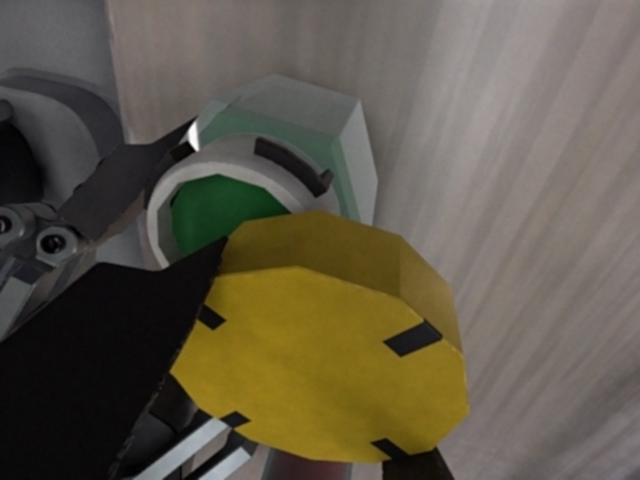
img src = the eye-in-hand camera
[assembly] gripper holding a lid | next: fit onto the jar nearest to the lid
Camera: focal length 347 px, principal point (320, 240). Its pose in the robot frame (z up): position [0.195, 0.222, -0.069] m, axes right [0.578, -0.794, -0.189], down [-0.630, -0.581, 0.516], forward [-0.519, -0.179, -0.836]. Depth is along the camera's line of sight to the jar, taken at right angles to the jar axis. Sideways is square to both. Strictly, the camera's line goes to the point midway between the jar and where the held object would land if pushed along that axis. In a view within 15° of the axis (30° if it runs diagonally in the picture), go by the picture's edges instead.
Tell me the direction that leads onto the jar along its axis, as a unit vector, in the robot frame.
[0.00, 0.00, -1.00]

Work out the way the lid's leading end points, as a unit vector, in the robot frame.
[0.04, 0.04, -1.00]

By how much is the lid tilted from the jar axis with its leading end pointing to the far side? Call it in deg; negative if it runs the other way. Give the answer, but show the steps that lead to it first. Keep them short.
If it were straight, the lid would be seen about 46° from end-on
It's seen about 49° from end-on
Its rear end leans 49 - 46 = 3° to the far side, so its leading end points to the near side
Answer: -3

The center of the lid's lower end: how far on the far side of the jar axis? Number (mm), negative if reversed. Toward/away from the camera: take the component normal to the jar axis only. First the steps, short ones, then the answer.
Leading end at (321, 321), jar at (232, 252)
Gap along the axis ≈ 2.4 mm
Pushed straight on, it lands at (323, 314)
Its miss has a component of 19.5 px to the far side
Scale that way ≈ 3.07 px/mm
Offset = 19.5 / 3.07 = 6.4 mm
Answer: 6.4

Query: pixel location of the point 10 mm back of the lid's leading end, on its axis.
(313, 355)

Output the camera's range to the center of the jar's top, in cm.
8.5 cm

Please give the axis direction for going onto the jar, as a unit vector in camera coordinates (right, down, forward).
[0.19, -0.52, 0.84]

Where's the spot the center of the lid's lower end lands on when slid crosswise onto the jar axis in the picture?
(228, 258)
